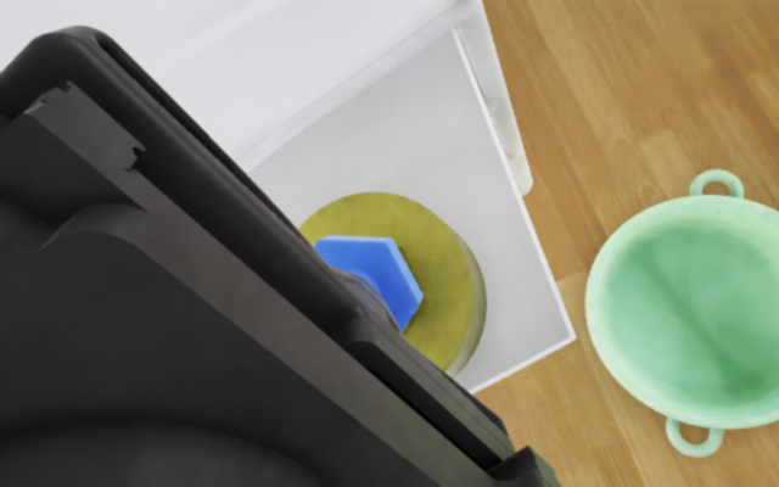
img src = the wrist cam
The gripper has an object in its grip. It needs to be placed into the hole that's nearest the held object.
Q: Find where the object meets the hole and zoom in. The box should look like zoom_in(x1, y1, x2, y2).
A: zoom_in(220, 197, 510, 487)
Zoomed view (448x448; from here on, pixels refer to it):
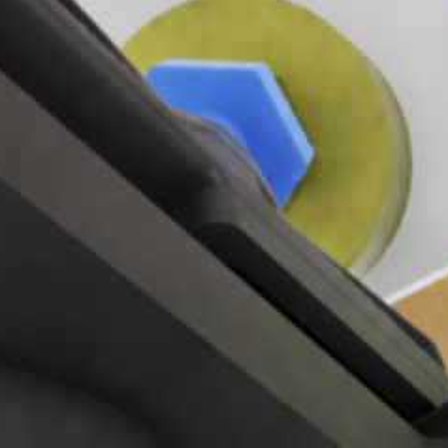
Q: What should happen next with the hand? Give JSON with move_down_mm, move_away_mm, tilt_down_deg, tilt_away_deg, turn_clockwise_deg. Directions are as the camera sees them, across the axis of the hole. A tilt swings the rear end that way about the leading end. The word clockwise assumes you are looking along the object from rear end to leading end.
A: {"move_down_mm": 1.4, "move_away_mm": 5.9, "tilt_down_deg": -14, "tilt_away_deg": 13, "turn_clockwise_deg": 0}
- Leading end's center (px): (215, 146)
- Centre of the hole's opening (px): (222, 154)
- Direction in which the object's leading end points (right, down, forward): [0.17, -0.11, 0.98]
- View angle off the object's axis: 18°
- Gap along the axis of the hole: 19.3 mm
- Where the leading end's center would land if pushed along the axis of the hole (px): (243, 153)
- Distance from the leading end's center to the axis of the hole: 6.1 mm
